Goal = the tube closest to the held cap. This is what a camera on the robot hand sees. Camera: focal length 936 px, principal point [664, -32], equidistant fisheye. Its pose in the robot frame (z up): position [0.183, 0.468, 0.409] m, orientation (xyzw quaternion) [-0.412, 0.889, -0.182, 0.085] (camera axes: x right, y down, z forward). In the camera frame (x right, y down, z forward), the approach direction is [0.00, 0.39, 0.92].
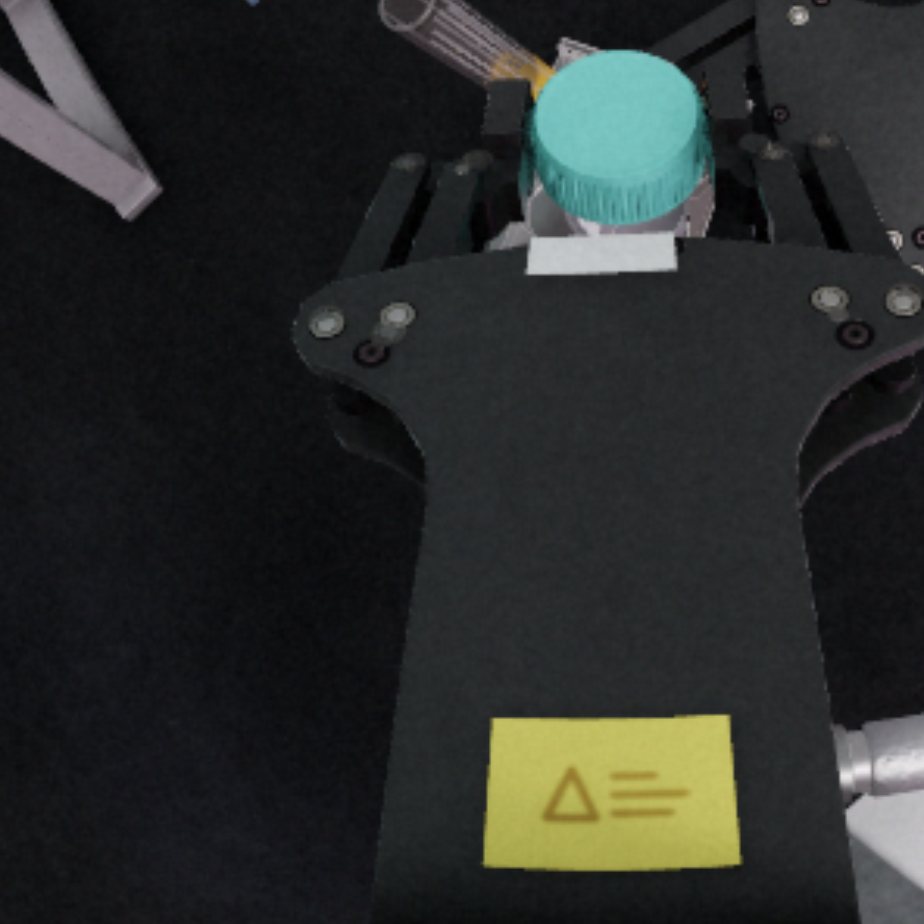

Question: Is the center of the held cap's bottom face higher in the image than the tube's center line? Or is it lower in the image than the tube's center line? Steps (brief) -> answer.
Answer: Leading end at [620, 153], tube at [626, 195]
Gap along the axis ≈ 19.9 mm
Pushed straight on, it lands at [625, 172]
Its miss has a component of 23.9 px up in the image
Scale that way ≈ 4.45 px/mm
Offset = 23.9 / 4.45 = 5.4 mm
Final answer: higher
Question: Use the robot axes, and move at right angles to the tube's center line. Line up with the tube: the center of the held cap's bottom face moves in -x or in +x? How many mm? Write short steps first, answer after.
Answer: Move right ≈ 0.3 mm, along [-0.65, -0.76, 0.00]
Move down in the image ≈ 5.4 mm, along [-0.76, 0.65, 0.00]
x: 0.3 × -0.65 + 5.4 × -0.76 = -4.3 mm
Final answer: 4.3 mm -x
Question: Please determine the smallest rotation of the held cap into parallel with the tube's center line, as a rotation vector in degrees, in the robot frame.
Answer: [-14, -19, 0]
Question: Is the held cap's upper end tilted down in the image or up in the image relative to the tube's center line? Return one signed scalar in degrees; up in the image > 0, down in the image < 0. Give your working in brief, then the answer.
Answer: Leading end at [620, 153]
10 mm back along its center line: [617, 123]
If it were straight, that would be at [618, 142]
The difference has a component of 20.5 px up in the image
At about 5.09 px/mm, that's 20.5 / 5.09 = 4.0 mm
Its upper end leans asin(4.0 / 10) = 24° that way, so its leading end points down in the image
Final answer: +24
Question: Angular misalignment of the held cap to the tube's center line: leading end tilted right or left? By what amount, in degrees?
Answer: 2° right
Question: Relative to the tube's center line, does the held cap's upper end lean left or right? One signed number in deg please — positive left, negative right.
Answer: +2
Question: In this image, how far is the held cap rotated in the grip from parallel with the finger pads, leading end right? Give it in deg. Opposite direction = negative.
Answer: +1
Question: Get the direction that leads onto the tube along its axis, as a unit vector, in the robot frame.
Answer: [0.00, 0.00, -1.00]
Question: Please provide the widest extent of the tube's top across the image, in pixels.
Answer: 128
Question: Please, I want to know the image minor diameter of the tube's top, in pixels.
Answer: 124
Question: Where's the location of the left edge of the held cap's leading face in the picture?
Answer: [536, 154]
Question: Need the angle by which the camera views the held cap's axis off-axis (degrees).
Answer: 36
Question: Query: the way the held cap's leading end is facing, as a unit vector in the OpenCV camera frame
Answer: [0.03, 0.73, 0.68]
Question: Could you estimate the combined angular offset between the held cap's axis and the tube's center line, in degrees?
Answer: 24
